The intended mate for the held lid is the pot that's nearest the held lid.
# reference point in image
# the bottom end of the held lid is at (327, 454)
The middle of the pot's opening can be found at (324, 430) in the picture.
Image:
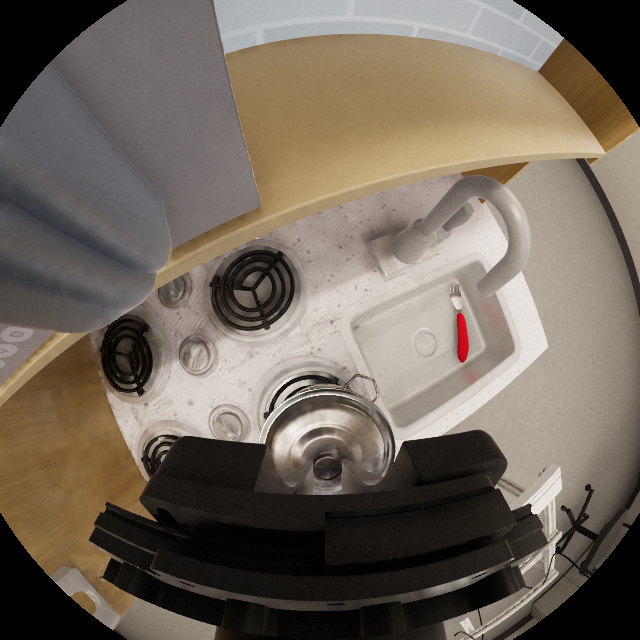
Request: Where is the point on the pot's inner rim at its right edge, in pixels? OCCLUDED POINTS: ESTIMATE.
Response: (369, 419)
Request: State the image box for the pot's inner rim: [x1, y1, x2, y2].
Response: [278, 385, 370, 471]
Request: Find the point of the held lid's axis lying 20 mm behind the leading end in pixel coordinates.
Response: (327, 467)
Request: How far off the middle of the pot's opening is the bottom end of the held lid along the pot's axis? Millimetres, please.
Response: Can't tell exactly at this size: about 87 to 115 mm. A closer look would help.
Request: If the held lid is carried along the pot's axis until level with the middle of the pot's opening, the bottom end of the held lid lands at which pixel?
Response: (319, 417)
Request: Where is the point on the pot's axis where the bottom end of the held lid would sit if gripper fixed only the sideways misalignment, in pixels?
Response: (335, 473)
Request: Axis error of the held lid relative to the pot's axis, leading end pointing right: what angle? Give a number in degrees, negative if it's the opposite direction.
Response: +4.0
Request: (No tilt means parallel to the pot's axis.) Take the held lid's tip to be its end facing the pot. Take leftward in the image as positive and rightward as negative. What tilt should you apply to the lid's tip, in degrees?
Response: 4.0°
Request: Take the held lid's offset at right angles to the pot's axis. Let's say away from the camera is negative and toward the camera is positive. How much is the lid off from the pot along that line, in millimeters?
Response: +16 mm
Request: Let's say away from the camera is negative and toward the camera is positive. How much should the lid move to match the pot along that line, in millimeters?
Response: -16 mm
